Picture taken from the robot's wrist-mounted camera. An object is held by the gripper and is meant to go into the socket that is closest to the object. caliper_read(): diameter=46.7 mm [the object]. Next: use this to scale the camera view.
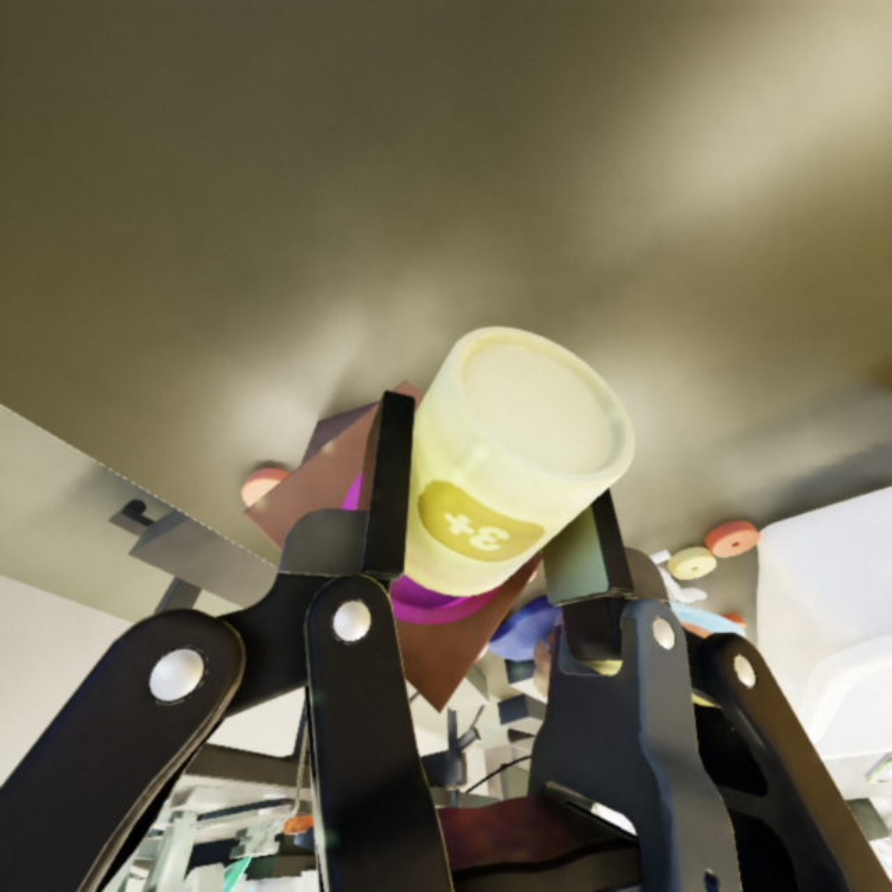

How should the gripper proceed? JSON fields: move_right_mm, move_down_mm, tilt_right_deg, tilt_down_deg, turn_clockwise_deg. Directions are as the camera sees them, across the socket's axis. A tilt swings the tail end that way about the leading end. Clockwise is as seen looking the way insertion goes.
{"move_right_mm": -4.0, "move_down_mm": 0.3, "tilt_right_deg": -10, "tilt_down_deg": 11, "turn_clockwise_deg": 0}
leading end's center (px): (453, 510)
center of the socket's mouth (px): (431, 524)
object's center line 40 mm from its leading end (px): (522, 423)
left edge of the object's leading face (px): (371, 499)
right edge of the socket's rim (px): (505, 527)
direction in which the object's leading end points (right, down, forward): [-0.33, 0.57, 0.75]
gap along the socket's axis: 0.017 m
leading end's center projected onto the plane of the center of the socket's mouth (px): (443, 523)
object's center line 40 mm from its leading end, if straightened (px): (494, 453)
